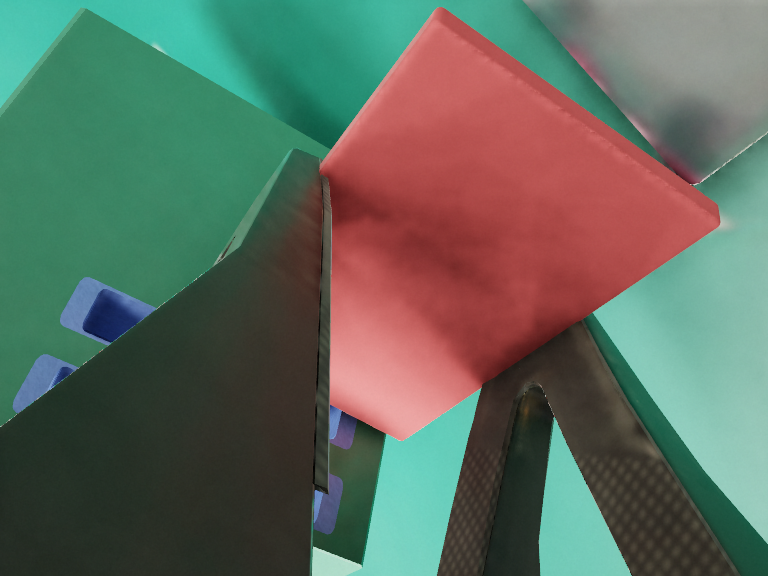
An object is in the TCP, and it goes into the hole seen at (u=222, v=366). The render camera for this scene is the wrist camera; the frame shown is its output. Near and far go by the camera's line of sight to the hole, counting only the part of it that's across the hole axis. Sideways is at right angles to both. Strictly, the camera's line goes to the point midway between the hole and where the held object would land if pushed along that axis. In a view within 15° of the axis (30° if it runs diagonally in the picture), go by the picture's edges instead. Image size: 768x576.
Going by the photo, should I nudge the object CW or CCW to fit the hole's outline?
Nudge it 3.6° CCW.
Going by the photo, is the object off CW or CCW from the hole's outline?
It's off 3.6° CW.
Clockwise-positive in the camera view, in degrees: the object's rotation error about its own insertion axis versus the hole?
3.6°
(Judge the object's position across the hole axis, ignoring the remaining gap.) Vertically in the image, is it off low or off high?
Low
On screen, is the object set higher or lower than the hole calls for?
lower
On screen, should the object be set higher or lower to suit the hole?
higher
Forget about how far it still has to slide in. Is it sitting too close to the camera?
No
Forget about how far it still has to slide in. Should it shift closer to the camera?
Yes
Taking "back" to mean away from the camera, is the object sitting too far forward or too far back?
too far back
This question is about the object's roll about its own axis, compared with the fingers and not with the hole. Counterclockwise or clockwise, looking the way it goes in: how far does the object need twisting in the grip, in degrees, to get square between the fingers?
counterclockwise, 5.0 degrees
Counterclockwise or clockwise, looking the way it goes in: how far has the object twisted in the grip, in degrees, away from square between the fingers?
clockwise, 5.0 degrees
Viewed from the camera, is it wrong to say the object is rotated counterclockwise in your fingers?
Yes
